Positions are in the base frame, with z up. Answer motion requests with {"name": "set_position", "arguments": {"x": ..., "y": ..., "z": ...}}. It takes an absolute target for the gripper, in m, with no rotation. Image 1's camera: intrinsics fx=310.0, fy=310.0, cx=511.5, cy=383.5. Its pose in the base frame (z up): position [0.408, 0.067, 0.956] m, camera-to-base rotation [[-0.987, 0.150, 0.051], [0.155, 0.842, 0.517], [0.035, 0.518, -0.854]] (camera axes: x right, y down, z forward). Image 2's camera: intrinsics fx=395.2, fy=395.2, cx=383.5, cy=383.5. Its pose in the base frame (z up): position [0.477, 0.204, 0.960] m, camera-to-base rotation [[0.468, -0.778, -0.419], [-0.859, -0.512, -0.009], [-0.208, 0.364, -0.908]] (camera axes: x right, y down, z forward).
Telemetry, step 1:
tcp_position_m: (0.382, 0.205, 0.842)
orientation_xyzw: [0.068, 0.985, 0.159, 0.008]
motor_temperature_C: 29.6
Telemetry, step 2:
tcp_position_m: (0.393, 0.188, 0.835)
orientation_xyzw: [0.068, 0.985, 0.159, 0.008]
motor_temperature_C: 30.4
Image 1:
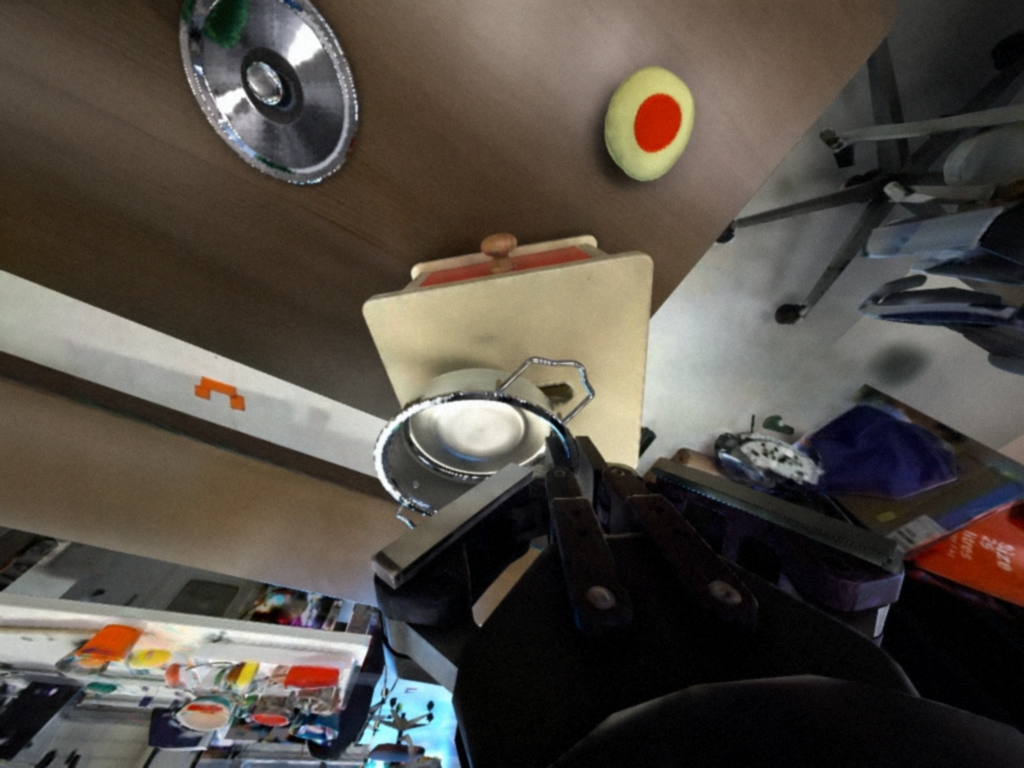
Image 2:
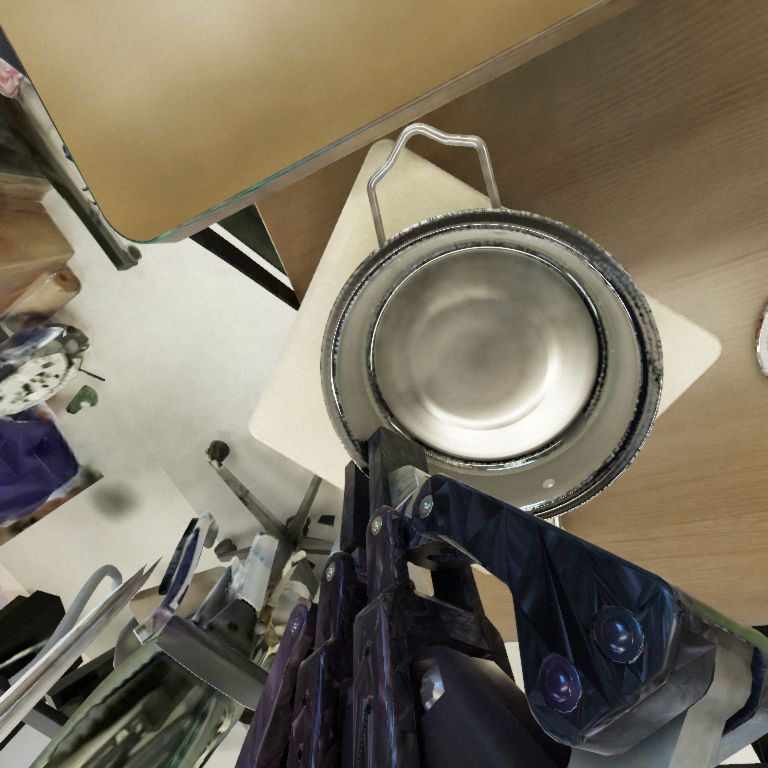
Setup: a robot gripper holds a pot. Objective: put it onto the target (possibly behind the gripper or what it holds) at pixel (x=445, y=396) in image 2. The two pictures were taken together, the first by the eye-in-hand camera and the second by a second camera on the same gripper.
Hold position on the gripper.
{"name": "set_position", "arguments": {"x": 0.393, "y": 0.188, "z": 0.835}}

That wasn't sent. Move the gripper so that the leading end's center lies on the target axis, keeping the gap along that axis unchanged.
{"name": "set_position", "arguments": {"x": 0.368, "y": 0.187, "z": 0.835}}
